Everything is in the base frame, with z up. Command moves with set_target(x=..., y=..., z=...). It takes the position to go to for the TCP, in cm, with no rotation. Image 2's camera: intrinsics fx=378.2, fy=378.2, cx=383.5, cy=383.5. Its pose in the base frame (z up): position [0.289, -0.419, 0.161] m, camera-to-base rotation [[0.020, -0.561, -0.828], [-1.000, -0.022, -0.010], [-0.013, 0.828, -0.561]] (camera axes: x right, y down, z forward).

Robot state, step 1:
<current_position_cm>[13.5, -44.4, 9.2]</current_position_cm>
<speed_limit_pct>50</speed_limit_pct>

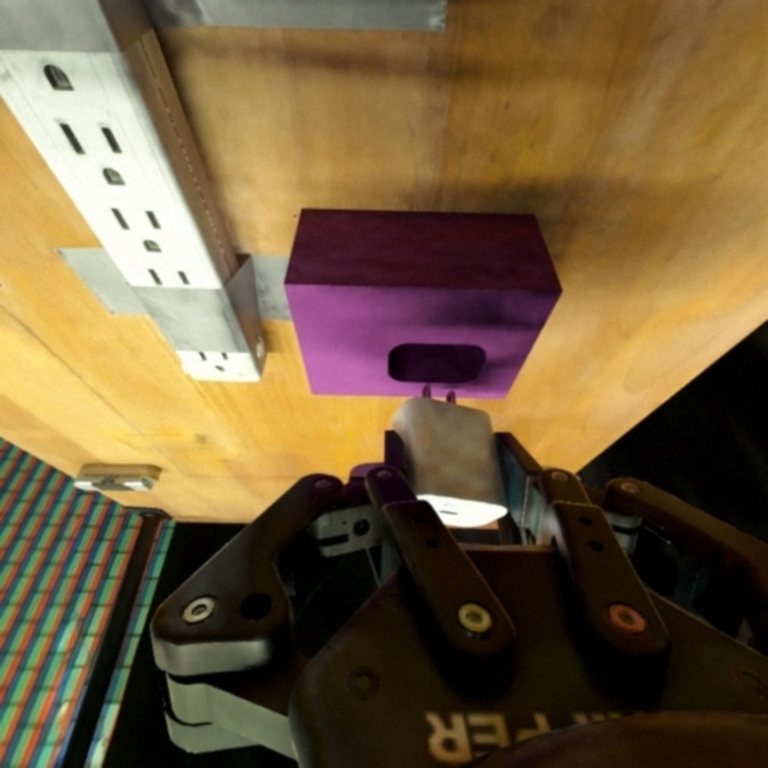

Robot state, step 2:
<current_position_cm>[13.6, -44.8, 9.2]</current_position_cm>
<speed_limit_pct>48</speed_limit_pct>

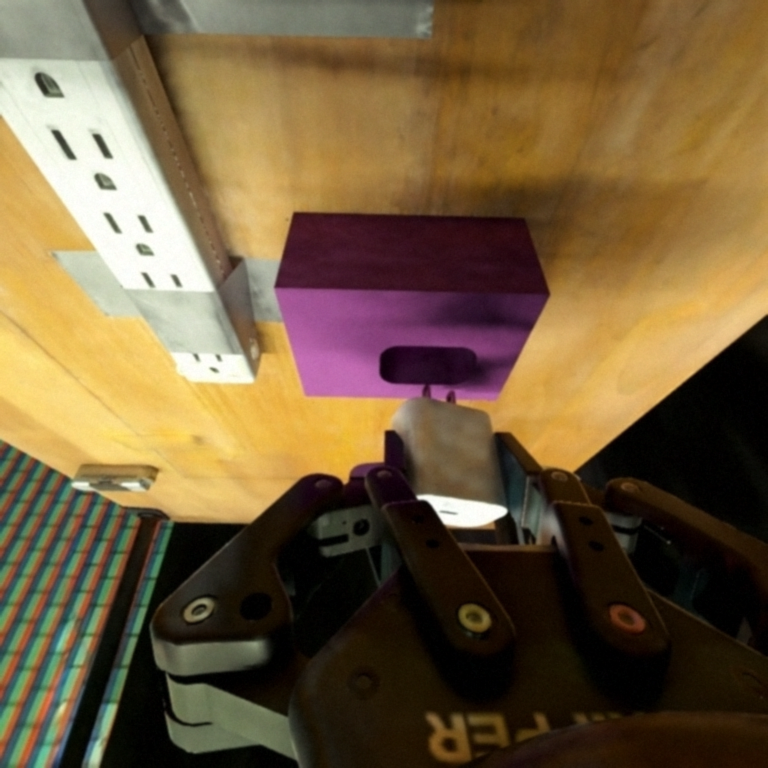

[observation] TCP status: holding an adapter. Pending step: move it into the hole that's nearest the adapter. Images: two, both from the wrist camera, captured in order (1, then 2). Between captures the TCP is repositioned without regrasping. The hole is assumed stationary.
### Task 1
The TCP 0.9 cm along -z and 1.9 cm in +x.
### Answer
set_target(x=15.5, y=-44.8, z=8.3)
